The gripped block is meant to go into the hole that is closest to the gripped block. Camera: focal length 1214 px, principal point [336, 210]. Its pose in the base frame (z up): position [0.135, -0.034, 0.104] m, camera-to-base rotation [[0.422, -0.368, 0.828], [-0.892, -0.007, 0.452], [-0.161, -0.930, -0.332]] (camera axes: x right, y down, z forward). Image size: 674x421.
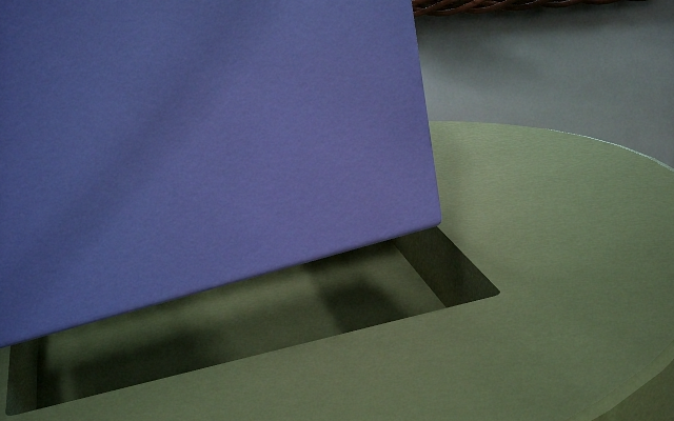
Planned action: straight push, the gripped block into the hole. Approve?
No. Roll the gripped block 6.5° clockwise, as seen from its upper end. Shift the gripped block 5.5 mm right. Then guide it straight in.
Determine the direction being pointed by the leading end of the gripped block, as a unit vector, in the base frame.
[-0.01, 0.00, -1.00]
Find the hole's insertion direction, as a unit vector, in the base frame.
[0.00, 0.00, -1.00]
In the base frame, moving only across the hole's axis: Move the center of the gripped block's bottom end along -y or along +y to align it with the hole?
-y
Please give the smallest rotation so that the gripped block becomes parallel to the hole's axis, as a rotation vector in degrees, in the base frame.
[0, 0, 0]
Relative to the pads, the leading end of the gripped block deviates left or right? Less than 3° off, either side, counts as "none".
none
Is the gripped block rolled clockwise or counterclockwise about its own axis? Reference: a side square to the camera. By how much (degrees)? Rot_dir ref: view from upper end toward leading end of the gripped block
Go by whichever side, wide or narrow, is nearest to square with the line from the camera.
counterclockwise, 8.4°
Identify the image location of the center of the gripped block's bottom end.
[179, 221]
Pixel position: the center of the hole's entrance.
[226, 266]
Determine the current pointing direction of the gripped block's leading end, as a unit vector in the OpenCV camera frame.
[0.16, 0.93, 0.33]
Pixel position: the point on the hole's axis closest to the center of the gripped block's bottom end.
[215, 212]
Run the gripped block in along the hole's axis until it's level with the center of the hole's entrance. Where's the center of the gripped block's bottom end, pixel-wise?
[191, 275]
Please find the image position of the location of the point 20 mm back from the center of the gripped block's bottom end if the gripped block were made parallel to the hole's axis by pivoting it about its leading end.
[151, 93]
